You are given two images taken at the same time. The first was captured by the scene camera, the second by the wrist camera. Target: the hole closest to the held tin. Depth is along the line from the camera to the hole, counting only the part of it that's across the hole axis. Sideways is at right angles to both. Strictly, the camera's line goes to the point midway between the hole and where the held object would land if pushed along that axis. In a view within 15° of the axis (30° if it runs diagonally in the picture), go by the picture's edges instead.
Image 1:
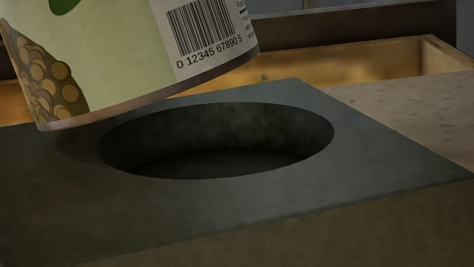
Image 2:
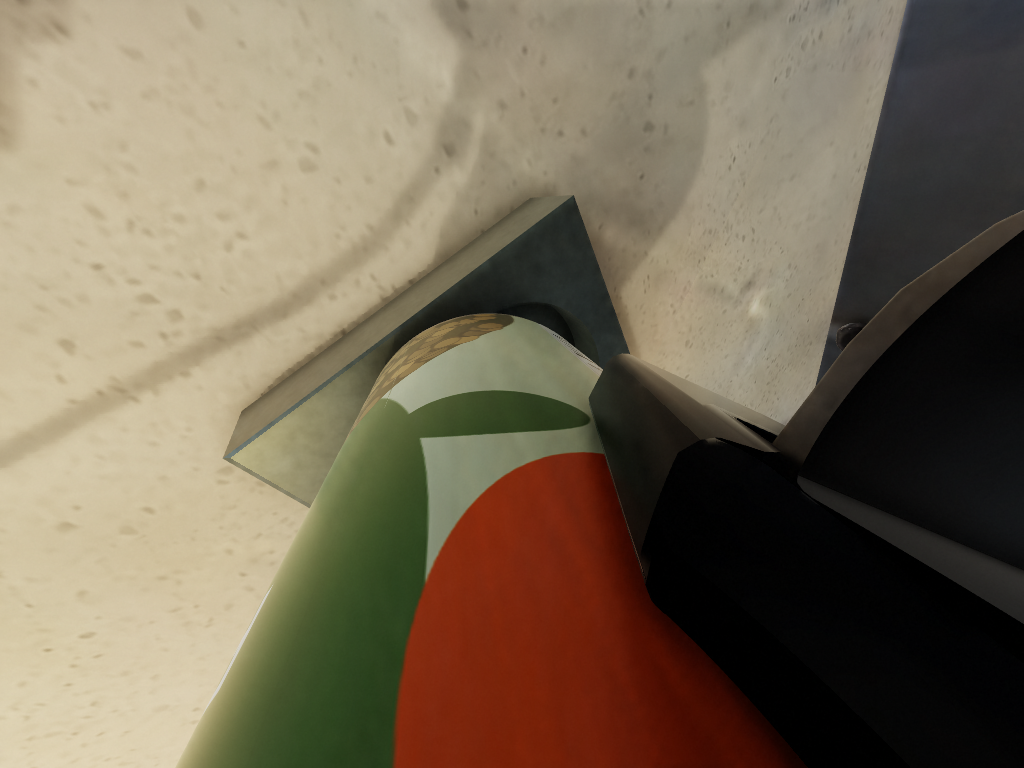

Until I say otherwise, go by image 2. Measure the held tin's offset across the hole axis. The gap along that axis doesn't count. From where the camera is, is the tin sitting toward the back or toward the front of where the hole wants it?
front

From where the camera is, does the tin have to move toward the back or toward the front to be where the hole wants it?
back

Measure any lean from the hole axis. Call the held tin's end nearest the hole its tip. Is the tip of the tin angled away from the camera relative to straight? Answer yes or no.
yes

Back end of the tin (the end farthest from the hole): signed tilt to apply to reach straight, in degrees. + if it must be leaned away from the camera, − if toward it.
13°

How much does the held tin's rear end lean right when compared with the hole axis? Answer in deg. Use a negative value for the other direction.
-10
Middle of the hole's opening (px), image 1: (215, 136)
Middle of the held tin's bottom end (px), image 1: (149, 89)
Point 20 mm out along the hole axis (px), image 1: (210, 75)
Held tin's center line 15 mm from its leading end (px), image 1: (133, 44)
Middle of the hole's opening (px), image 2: (522, 399)
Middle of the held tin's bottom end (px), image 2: (488, 426)
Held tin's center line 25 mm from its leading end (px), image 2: (498, 472)
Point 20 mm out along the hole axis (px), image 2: (548, 424)
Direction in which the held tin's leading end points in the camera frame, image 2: [-0.17, -0.37, 0.91]
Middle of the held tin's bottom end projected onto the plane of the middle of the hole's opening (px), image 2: (472, 405)
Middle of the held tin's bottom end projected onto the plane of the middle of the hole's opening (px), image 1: (154, 134)

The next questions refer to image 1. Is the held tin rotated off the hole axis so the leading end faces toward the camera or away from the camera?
Toward

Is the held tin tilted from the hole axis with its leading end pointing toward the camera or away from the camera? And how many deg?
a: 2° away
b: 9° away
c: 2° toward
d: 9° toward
d
